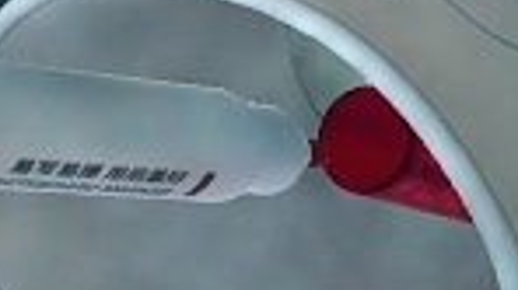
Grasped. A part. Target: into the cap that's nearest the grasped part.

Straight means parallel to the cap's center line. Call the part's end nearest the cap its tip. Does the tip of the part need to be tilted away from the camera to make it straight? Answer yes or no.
no
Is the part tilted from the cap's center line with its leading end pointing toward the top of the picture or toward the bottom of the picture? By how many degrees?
up, 5 degrees
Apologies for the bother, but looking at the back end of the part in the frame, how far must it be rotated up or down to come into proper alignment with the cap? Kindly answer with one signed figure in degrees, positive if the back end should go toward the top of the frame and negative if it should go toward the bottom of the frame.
+5°
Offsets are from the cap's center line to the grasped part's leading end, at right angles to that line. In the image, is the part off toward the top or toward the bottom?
Bottom
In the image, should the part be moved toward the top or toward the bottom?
Top
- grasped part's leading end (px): [318, 154]
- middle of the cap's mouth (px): [363, 139]
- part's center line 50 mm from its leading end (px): [79, 131]
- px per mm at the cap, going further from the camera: 6.3
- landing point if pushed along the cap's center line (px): [356, 164]
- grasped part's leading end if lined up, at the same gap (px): [325, 129]
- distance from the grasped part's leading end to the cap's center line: 3.6 mm
